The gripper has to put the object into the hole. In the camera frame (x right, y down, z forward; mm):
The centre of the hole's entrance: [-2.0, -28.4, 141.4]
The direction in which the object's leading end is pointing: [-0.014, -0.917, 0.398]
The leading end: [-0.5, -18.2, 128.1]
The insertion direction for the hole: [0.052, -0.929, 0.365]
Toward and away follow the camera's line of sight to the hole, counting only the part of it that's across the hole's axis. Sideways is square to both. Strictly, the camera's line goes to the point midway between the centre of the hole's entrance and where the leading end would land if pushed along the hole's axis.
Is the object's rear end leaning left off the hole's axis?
No

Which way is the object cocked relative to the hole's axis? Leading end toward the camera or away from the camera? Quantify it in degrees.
2 degrees away

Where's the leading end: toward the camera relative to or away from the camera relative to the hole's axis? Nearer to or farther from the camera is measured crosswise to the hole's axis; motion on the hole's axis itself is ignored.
Toward

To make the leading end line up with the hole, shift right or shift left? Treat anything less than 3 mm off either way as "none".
none
